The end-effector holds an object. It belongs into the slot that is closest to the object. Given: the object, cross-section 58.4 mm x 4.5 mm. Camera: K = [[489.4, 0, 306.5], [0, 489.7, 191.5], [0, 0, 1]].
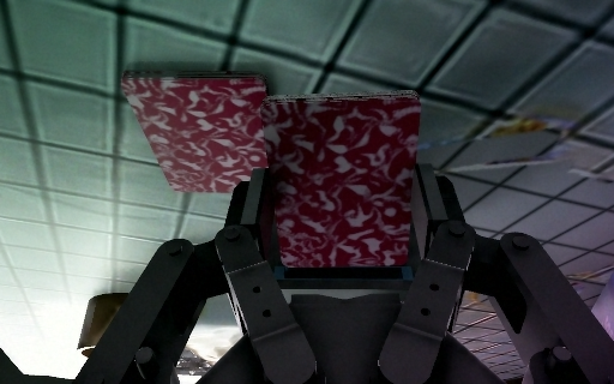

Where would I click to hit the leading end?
[343, 263]
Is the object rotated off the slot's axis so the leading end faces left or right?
right
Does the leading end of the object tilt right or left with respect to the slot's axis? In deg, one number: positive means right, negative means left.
3
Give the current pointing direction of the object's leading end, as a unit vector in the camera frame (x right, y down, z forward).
[0.06, 0.77, 0.64]
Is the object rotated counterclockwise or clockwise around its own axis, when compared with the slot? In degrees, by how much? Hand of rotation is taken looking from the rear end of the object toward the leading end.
0°
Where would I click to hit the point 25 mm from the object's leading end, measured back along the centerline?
[342, 224]
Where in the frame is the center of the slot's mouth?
[343, 273]
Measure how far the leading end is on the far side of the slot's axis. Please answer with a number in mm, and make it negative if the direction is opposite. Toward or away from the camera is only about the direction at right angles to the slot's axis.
-2.2
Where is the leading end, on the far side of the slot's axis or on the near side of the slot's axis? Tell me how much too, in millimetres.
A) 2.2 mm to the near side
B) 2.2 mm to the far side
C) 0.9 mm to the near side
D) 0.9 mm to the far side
A
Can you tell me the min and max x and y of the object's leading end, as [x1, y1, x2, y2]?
[285, 258, 404, 267]
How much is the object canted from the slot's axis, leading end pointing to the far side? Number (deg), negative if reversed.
-20
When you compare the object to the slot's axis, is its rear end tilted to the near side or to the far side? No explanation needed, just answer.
far side
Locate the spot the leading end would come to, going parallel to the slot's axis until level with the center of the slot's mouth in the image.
[342, 277]
